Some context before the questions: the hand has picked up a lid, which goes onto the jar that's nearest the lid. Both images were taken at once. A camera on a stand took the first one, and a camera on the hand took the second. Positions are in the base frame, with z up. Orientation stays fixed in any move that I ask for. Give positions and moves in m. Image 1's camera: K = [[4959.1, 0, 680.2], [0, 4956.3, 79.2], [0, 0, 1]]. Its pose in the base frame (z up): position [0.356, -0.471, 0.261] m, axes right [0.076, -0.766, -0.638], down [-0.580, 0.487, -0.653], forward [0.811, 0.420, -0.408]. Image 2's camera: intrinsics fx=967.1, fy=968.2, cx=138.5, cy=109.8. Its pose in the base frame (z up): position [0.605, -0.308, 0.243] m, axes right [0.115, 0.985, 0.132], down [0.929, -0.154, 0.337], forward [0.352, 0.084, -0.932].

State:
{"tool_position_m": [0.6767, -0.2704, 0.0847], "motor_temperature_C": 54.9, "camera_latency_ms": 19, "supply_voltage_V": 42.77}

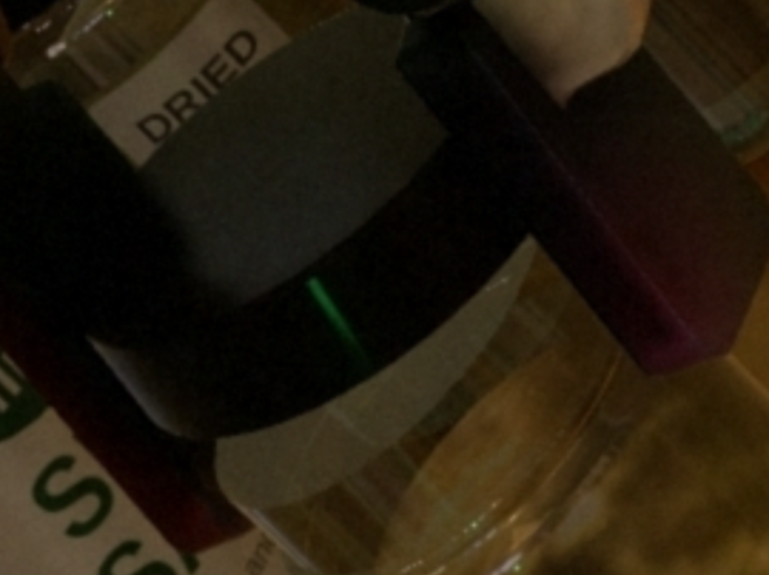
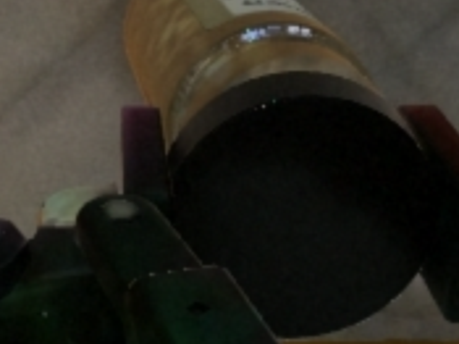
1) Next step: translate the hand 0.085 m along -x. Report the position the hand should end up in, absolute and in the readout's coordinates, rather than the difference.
[0.5917, -0.2704, 0.0847]
